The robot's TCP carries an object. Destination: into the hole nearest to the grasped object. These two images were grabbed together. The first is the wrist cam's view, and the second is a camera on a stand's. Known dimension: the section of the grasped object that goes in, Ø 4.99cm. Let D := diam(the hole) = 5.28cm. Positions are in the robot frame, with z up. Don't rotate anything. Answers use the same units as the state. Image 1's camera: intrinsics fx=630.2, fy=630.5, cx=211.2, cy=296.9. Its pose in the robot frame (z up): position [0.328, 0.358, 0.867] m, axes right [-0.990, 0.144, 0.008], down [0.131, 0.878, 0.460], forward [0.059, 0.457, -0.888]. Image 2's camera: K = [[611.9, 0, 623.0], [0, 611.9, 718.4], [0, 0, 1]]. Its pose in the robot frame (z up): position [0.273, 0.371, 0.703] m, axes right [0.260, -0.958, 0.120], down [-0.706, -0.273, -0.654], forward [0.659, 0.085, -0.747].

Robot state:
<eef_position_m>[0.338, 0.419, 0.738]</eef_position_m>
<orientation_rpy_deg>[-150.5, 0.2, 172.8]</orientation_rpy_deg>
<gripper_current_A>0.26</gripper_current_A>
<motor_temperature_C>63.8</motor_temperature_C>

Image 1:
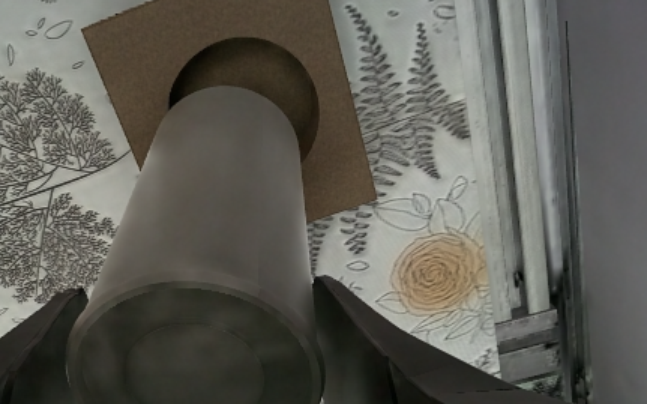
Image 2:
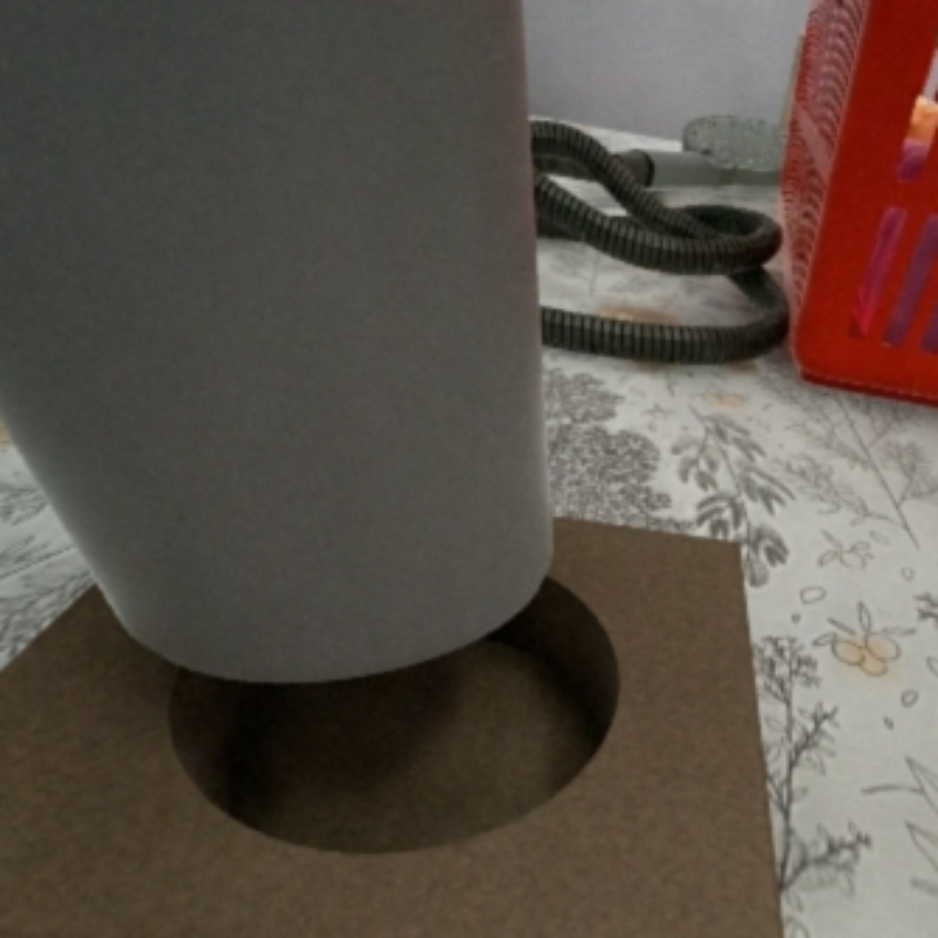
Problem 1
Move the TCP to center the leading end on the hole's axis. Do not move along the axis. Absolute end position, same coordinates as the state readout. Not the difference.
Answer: [0.331, 0.409, 0.738]
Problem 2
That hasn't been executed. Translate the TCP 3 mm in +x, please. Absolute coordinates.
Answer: [0.341, 0.419, 0.738]
